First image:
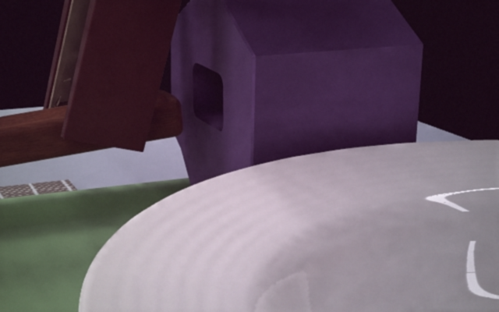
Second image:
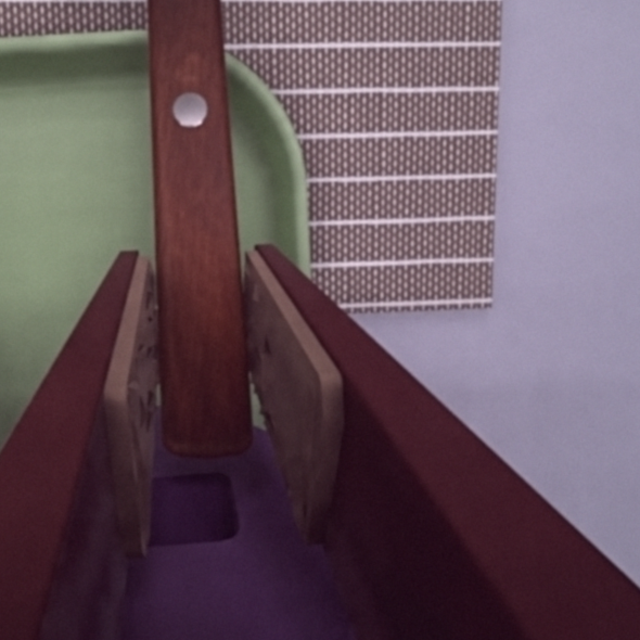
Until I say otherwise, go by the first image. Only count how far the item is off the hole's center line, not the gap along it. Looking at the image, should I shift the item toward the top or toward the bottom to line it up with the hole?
Shift it toward the top of the image.
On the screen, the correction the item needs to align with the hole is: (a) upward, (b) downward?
(a) upward
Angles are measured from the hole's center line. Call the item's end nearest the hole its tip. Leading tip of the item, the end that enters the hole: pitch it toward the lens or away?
Away
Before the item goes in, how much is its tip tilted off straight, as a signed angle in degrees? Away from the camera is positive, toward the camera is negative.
-3°
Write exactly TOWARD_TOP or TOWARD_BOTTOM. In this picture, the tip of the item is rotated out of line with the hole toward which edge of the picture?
TOWARD_TOP
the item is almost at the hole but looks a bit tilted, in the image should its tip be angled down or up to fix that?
its tip should be angled down.
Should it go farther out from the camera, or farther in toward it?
Farther in toward the camera, 8.4 mm.
